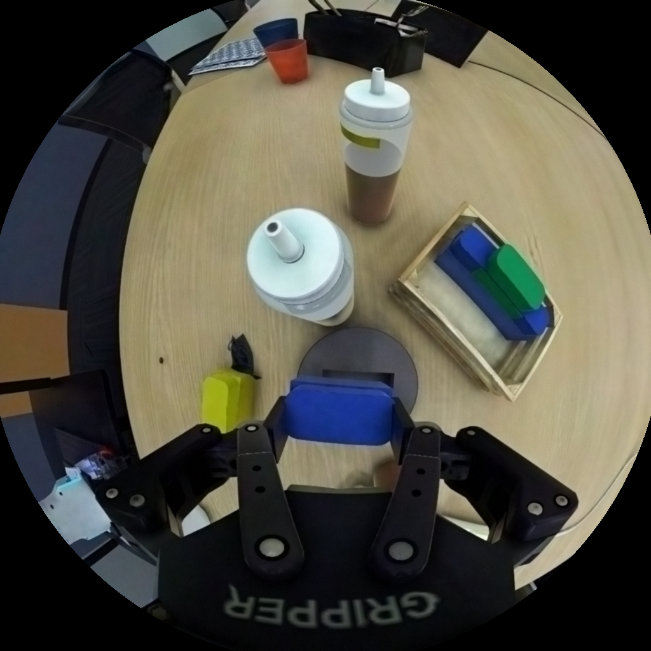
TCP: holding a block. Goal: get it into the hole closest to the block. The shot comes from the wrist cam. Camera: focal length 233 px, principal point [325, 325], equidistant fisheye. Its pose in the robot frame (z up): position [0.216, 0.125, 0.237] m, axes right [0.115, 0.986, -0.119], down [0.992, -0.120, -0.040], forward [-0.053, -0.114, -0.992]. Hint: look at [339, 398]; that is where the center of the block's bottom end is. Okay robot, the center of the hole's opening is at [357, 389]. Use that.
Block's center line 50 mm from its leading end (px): [339, 415]
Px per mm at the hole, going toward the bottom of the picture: 1.1
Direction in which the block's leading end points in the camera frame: [0.05, 0.13, 0.99]

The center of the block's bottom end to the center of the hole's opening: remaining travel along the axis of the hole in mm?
Can't tell exactly from nearly end-on: about 23 to 45 mm. A look from the side would settle it.
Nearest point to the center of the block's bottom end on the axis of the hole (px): [357, 398]
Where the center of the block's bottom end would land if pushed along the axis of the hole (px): [341, 389]

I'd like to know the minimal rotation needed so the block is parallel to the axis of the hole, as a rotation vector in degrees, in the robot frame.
[4, 5, 0]

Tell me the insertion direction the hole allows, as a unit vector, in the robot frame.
[0.00, 0.00, -1.00]

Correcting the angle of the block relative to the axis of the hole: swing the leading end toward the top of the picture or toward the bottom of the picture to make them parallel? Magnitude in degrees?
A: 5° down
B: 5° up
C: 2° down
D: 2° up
B

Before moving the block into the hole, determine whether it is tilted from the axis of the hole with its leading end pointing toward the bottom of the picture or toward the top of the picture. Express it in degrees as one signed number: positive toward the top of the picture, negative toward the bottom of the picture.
-5

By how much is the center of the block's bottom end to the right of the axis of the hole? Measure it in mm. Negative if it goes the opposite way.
-14

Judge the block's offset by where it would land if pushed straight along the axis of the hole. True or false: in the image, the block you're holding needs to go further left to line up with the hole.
False

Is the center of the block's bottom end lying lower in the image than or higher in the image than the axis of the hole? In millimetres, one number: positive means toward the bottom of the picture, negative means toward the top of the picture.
0

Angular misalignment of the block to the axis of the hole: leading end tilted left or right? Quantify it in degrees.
Left, 4°

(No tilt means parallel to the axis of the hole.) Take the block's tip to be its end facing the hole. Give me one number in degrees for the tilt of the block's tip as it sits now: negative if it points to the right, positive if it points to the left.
+4°

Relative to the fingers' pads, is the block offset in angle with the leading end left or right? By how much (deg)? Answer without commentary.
0°

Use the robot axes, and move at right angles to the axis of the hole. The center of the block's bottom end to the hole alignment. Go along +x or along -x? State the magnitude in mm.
+x, 1 mm
